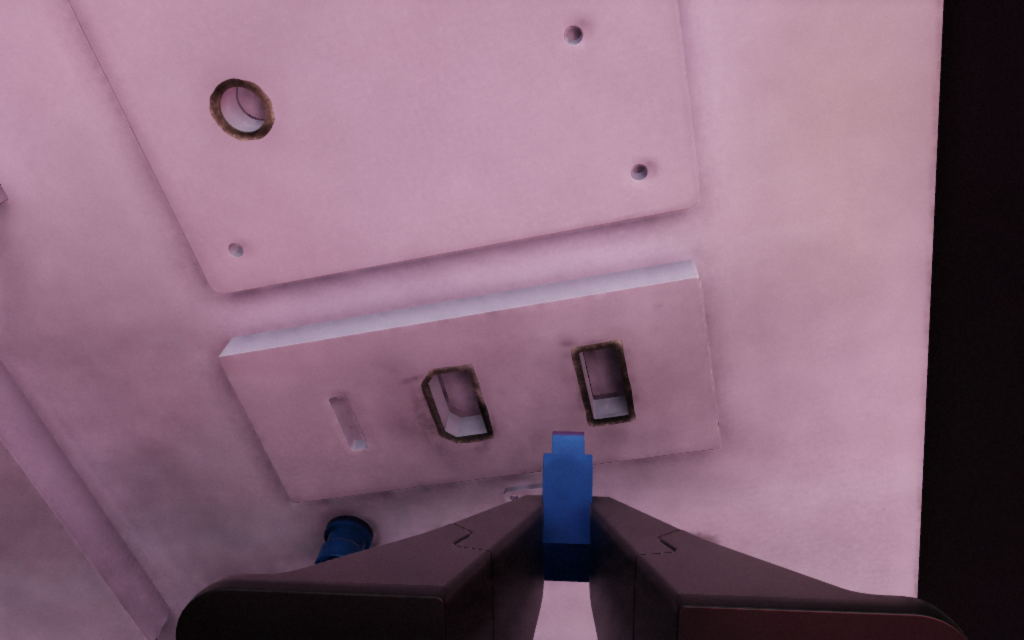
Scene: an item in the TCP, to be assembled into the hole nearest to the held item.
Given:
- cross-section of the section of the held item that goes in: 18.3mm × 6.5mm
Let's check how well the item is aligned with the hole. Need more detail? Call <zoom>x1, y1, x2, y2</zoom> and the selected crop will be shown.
<zoom>420, 300, 730, 610</zoom>
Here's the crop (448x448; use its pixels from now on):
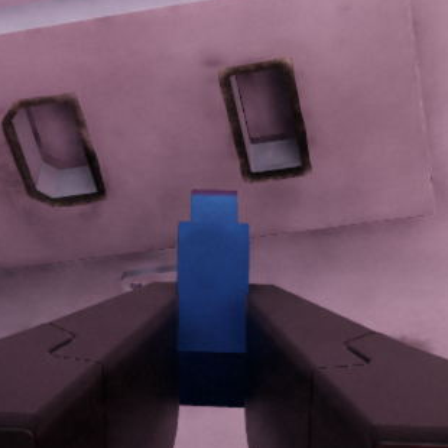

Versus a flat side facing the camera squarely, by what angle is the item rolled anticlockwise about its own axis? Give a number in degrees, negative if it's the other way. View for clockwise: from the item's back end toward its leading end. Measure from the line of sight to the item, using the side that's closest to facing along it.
0

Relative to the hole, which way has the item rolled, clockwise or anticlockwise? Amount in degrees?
clockwise, 12°

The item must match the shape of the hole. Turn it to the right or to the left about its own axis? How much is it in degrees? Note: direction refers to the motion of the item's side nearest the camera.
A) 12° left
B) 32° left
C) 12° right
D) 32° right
A

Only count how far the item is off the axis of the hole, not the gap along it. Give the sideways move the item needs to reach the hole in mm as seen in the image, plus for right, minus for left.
+8.5 mm

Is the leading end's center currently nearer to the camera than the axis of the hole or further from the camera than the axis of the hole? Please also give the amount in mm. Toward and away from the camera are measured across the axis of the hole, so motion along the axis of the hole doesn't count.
further, 1.0 mm

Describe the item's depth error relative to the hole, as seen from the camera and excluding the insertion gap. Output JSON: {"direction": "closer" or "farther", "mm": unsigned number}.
{"direction": "farther", "mm": 1.0}
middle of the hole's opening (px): (266, 123)
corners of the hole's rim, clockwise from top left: (228, 75), (283, 67), (303, 168), (251, 175)
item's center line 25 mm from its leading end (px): (211, 371)
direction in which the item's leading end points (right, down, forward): [0.08, -0.50, 0.86]
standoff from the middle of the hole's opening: 27.1 mm
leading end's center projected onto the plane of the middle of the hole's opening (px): (215, 129)
